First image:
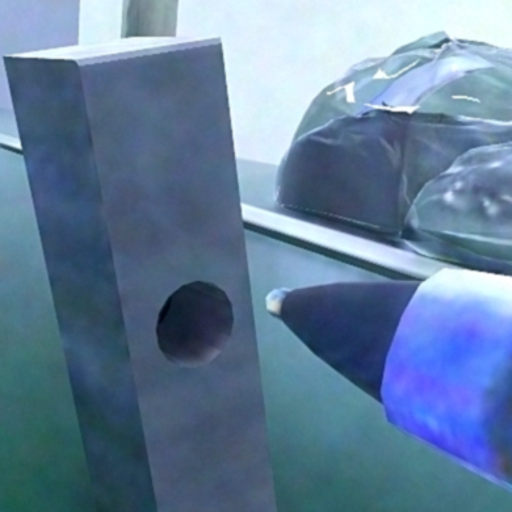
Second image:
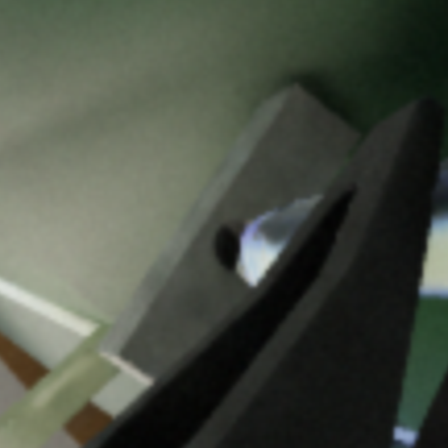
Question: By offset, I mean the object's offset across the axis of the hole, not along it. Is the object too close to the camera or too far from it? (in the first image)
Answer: Too close
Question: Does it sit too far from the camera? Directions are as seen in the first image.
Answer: No.
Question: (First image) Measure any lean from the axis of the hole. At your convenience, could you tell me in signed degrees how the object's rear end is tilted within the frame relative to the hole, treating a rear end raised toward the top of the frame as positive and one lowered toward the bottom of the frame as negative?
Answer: +2°
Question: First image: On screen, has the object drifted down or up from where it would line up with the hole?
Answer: Up
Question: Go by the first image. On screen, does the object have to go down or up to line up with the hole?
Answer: Down
